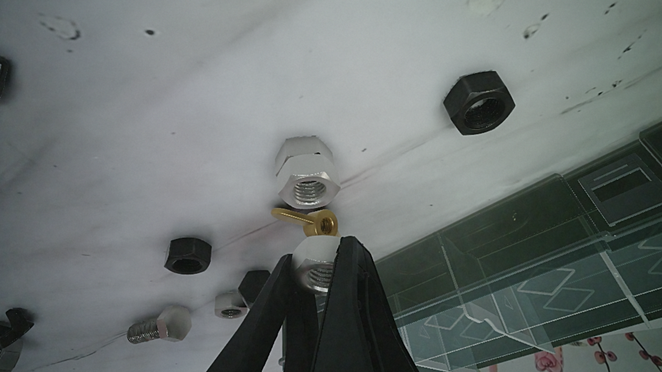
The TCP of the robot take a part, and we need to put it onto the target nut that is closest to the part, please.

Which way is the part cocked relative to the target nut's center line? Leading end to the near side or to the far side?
Far side
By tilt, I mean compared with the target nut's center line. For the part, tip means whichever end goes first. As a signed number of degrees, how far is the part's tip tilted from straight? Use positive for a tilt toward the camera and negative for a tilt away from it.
-7°
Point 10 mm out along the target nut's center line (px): [312, 213]
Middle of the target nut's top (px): [310, 193]
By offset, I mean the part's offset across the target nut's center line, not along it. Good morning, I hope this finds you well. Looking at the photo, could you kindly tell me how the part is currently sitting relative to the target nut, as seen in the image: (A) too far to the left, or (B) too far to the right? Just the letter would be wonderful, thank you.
B
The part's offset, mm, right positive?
3.8 mm
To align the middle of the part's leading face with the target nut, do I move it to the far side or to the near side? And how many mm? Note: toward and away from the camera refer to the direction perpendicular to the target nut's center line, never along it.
Near side, 4.0 mm
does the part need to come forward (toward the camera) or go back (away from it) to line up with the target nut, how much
forward, 4.0 mm
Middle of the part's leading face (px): [327, 253]
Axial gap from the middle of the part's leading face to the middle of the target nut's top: 26.6 mm
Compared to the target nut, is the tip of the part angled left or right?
Right.
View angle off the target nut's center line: 53°
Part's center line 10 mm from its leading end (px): [325, 275]
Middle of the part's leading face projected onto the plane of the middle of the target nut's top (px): [319, 198]
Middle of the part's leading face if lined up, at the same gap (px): [316, 249]
